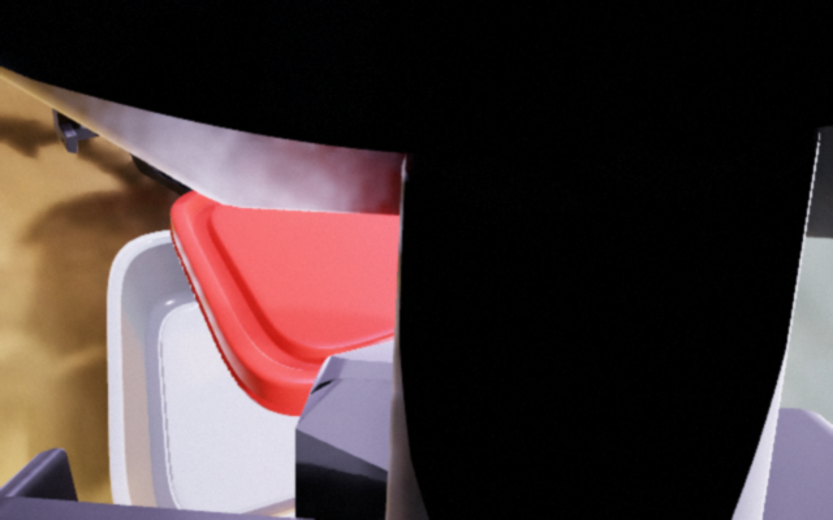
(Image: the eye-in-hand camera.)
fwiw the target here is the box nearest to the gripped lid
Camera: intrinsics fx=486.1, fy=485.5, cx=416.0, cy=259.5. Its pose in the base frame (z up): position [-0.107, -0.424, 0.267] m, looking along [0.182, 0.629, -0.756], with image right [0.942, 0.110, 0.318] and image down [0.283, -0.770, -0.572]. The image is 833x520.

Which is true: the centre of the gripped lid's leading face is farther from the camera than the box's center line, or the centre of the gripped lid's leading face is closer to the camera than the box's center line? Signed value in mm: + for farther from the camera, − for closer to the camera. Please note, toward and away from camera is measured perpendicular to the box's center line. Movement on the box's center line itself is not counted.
27
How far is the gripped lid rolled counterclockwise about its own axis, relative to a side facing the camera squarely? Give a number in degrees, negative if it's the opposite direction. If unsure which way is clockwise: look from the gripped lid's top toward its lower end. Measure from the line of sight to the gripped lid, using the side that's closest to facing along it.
25
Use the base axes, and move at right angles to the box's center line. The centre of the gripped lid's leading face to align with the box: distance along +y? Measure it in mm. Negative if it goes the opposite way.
-28
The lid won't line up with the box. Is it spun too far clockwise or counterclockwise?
It's spun 9° too far counterclockwise.
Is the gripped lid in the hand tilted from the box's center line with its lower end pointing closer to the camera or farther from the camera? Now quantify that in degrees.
21° closer
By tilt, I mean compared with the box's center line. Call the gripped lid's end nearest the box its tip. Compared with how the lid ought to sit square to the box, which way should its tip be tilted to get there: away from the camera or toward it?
Away from the camera
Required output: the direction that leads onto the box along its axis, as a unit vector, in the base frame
[0.00, 0.00, -1.00]
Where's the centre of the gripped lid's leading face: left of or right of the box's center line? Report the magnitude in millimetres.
25 mm right
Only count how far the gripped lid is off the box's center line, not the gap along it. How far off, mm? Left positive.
-25 mm
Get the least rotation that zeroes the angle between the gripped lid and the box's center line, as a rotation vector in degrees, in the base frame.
[20, 16, 0]
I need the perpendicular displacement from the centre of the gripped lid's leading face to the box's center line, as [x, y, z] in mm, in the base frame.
[-24.4, -27.5, 0.0]
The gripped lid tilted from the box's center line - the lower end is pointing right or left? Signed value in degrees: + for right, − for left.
15
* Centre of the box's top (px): (256, 351)
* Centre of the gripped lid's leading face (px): (344, 253)
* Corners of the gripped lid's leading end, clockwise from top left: (156, 207), (379, 171), (583, 311), (260, 450)
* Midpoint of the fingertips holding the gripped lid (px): (448, 341)
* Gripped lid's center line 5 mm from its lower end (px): (343, 243)
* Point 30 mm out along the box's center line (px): (262, 319)
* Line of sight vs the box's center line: 25°
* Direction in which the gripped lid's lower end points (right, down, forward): [-0.06, 0.85, 0.52]
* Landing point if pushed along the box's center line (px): (322, 314)
